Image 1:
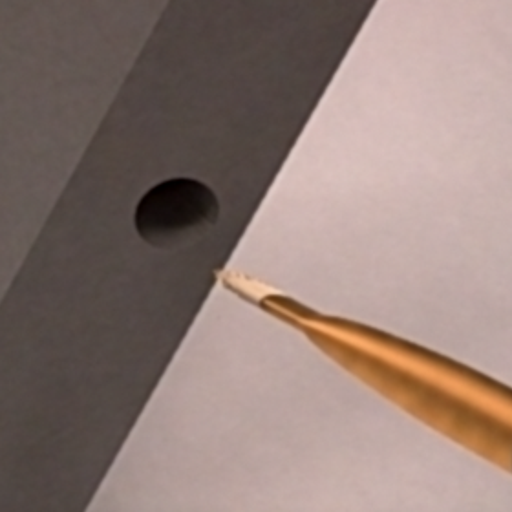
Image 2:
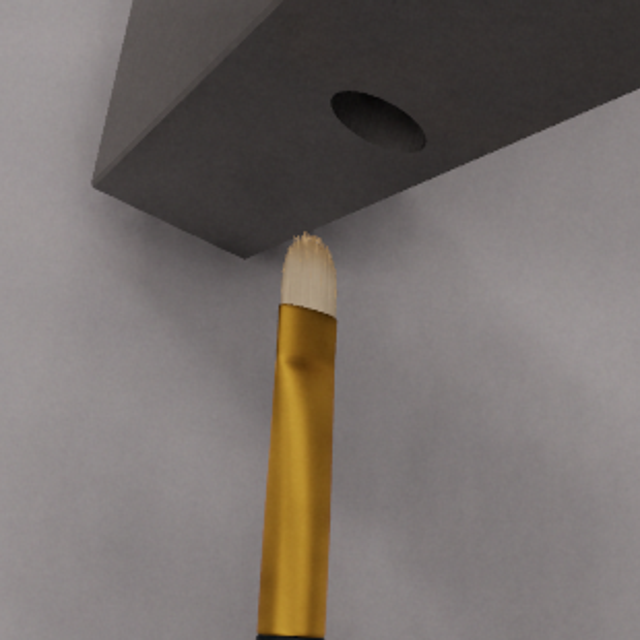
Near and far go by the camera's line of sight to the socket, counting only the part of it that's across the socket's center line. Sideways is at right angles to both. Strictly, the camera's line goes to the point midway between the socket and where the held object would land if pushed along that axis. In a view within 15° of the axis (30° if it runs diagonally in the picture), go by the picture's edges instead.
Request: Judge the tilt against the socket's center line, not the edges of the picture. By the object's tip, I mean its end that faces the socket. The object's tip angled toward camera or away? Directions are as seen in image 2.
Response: away
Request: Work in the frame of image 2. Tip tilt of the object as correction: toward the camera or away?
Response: As correction, the tip should be tilted 5.0° toward the camera.
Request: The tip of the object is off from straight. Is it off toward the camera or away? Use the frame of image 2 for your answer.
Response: away
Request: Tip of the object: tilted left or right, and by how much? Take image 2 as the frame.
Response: Left by 11.8°
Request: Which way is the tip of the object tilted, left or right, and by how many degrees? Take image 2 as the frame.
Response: Left, 11.8 degrees
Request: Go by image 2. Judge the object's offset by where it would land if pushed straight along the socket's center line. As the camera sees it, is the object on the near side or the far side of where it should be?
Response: the near side
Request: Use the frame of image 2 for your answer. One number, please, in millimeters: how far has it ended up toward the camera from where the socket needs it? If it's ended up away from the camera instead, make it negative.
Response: +1.7 mm
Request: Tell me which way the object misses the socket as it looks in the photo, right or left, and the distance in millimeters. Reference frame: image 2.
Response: Left, 3.7 millimeters
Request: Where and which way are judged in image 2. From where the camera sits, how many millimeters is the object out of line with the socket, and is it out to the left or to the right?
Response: 3.7 mm, to the left
